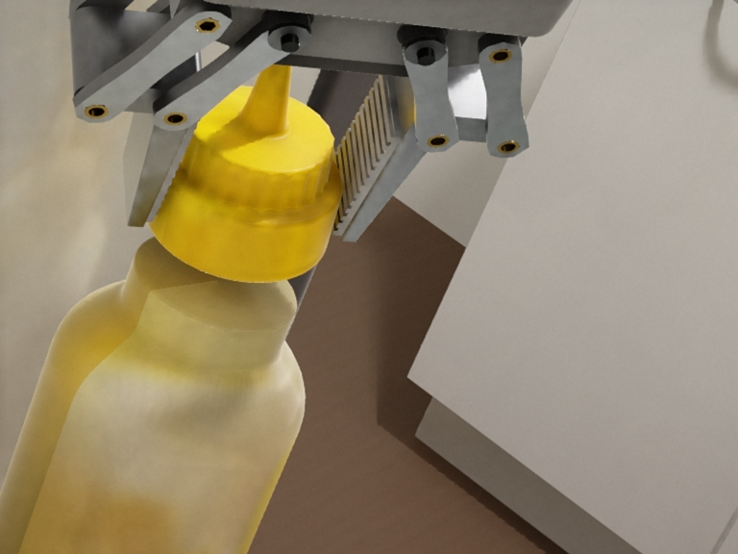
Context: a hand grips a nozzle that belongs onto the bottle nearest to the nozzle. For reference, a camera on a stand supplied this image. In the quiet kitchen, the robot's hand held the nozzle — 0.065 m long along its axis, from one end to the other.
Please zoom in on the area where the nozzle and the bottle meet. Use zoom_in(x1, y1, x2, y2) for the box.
zoom_in(30, 0, 400, 370)
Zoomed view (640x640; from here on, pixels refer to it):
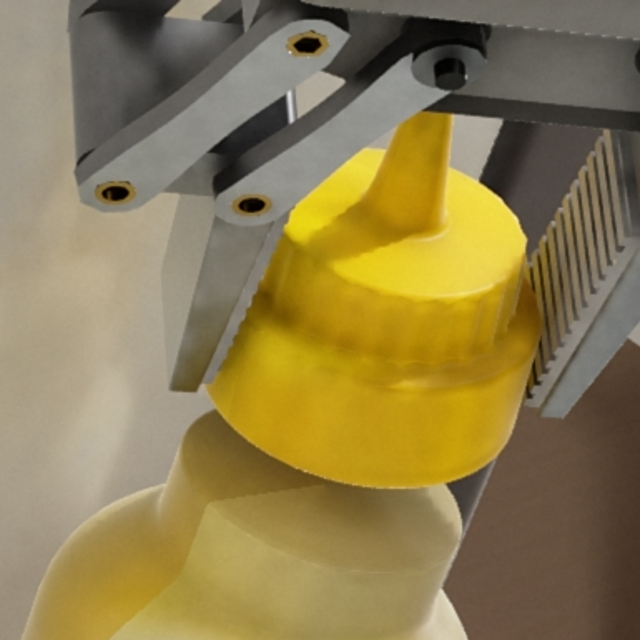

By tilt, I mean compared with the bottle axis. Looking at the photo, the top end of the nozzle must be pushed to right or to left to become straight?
right

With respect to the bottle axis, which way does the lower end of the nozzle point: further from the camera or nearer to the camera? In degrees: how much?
7 deg further

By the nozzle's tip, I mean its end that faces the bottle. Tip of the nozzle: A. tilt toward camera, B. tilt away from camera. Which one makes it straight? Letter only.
A

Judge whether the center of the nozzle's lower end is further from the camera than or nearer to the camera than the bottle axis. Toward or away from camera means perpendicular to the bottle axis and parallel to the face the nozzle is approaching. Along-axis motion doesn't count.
Further

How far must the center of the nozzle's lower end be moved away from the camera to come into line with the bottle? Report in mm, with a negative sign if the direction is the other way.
-3.9

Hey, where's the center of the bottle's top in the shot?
(324, 484)

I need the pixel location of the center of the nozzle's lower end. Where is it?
(357, 386)

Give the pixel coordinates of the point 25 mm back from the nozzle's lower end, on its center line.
(388, 266)

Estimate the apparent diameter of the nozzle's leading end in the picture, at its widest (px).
321

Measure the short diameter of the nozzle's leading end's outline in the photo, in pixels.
189

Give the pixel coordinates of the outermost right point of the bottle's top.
(462, 537)

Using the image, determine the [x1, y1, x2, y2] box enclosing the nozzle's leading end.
[198, 289, 514, 490]

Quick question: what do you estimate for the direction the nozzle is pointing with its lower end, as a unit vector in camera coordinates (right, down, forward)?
[-0.24, 0.77, 0.60]

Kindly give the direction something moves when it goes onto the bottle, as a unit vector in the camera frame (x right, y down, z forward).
[-0.35, 0.80, 0.48]

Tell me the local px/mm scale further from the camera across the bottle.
3.0

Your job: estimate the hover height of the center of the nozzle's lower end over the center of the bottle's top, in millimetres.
17.6

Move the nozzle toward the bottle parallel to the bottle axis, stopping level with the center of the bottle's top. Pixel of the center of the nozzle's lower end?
(324, 471)

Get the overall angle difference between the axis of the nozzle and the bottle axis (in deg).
9
